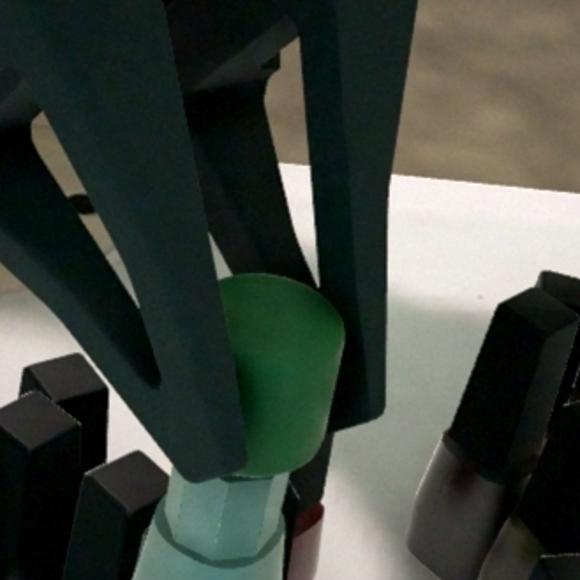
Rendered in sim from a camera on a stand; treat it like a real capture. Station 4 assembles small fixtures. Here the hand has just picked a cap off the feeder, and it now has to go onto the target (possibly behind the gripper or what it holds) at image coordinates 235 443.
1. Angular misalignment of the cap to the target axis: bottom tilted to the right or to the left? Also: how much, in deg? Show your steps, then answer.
Bottom at (247, 430)
20 mm back along its center line: (265, 325)
If it were straight, that would be at (269, 327)
The difference has a component of 3.6 px to the left
At about 6.99 px/mm, that's 3.6 / 6.99 = 0.5 mm
Its rear end leans asin(0.5 / 20) = 1° that way, so its bottom points to the right
=> Right, 1 deg
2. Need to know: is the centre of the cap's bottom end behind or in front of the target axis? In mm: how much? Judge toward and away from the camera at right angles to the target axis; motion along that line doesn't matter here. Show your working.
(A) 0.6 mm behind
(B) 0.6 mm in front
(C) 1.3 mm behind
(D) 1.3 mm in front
Bottom at (247, 430), target at (235, 443)
Gap along the axis ≈ 4.0 mm
Pushed straight on, it lands at (243, 450)
Its miss has a component of 5.5 px toward the viewer
Scale that way ≈ 4.36 px/mm
Offset = 5.5 / 4.36 = 1.3 mm
=> D
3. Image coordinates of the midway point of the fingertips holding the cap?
(289, 452)
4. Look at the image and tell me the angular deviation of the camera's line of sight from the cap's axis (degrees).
50 deg
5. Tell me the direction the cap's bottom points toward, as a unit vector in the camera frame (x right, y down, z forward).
[-0.17, 0.79, 0.59]
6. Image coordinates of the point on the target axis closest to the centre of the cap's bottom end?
(239, 423)
